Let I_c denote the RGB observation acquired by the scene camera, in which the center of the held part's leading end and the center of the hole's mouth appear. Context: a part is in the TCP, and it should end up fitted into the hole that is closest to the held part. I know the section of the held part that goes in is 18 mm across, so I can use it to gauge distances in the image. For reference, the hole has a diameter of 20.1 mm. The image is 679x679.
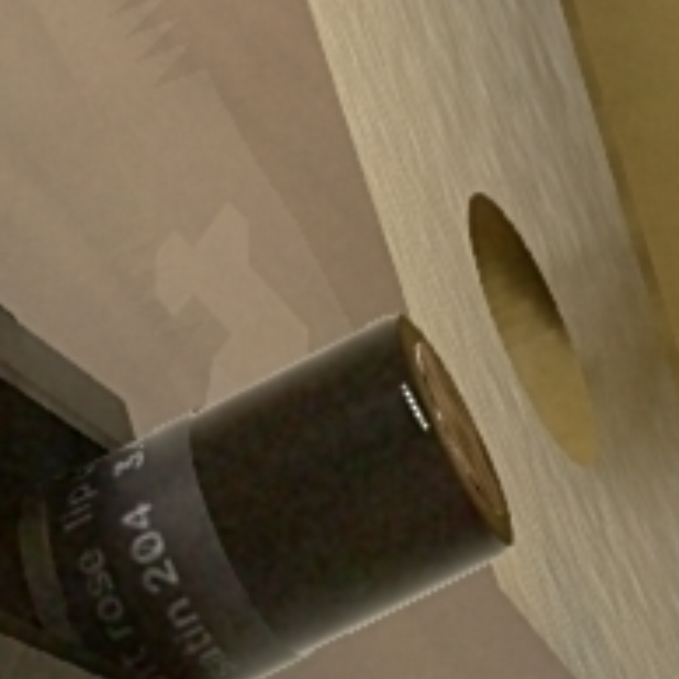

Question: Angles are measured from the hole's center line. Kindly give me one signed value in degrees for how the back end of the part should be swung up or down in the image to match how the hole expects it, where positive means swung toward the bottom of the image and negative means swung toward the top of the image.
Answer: -4°
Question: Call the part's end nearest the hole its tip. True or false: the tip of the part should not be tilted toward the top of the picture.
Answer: True
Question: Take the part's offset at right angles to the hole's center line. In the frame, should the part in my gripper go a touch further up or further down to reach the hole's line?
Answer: up
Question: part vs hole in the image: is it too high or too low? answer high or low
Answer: low
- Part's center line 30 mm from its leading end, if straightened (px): (46, 604)
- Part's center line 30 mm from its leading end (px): (80, 617)
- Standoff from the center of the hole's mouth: 6 mm
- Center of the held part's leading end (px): (461, 425)
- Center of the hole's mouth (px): (529, 329)
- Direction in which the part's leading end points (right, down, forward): [0.89, -0.46, -0.06]
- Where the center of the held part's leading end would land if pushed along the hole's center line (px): (544, 390)
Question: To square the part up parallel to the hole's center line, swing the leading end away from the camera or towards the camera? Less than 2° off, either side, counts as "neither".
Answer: Away
